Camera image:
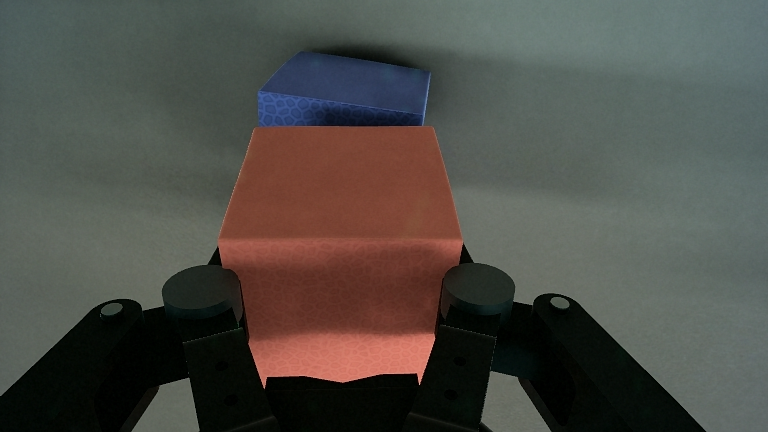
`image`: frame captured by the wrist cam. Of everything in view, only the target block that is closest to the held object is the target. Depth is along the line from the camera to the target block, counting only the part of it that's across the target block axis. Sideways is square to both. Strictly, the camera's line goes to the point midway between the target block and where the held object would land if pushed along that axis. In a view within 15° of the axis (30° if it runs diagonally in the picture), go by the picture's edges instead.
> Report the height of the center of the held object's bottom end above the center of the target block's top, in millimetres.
10
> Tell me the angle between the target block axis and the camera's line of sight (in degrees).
29
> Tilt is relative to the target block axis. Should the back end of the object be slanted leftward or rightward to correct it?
It should be slanted leftward.
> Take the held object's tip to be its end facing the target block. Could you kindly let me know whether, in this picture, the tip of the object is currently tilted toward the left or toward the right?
The tip is tilted toward the left.
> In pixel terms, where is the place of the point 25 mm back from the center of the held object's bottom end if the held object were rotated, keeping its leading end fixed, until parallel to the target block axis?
(328, 234)
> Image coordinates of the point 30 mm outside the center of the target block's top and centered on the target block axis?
(316, 217)
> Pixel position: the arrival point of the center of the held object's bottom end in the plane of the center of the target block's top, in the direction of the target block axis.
(348, 186)
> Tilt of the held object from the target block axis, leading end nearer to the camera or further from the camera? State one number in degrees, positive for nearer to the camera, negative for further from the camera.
+2
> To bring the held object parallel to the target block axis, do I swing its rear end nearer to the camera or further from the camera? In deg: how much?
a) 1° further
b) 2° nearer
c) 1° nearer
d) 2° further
b
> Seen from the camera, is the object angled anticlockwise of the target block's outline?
Yes
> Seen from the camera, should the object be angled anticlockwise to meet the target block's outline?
No
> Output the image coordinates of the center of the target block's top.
(334, 178)
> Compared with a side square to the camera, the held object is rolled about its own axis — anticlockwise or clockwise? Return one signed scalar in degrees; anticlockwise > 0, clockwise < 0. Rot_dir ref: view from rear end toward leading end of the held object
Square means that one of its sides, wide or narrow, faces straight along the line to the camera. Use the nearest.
0
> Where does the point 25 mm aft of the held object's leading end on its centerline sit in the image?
(343, 242)
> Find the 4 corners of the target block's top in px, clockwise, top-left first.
(256, 89), (424, 114), (403, 255), (259, 232)
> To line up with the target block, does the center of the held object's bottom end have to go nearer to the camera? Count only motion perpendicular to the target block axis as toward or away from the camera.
yes
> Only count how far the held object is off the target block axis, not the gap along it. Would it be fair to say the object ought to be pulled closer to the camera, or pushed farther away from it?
pulled
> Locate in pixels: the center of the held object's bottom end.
(343, 198)
